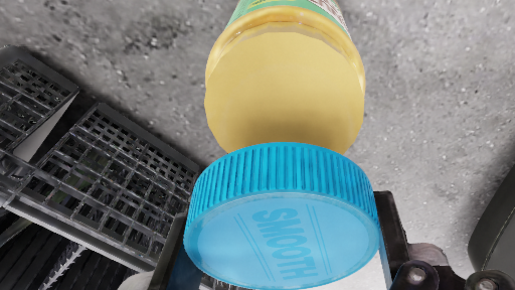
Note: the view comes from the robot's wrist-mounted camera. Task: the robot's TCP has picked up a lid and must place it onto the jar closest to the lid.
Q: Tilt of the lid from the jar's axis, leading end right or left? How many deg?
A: Left, 1°

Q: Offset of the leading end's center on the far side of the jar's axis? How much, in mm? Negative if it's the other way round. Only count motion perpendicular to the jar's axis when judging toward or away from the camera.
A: 28

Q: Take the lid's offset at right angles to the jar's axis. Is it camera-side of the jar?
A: No.

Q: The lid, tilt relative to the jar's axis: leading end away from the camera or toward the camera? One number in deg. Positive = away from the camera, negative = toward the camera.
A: -13

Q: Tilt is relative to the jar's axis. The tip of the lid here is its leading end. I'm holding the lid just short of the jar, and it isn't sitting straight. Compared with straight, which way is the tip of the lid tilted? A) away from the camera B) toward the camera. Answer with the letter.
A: B

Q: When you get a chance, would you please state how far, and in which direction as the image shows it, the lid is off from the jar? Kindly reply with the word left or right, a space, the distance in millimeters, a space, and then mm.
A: right 1 mm

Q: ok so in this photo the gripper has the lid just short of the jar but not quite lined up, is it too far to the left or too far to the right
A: too far to the right

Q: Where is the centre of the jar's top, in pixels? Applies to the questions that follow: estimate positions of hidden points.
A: (286, 112)

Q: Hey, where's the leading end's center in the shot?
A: (285, 204)

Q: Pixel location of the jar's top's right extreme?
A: (364, 116)

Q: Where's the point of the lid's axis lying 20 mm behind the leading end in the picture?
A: (285, 248)

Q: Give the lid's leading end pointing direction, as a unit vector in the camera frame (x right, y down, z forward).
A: [-0.07, -0.75, 0.66]

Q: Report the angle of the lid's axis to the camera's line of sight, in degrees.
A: 54°

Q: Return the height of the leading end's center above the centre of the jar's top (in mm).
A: 26 mm

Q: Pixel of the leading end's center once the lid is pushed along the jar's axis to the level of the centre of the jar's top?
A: (286, 167)

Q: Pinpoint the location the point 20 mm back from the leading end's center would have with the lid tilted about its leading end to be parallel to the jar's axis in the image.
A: (284, 240)

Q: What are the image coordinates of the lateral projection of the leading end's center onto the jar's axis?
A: (284, 145)
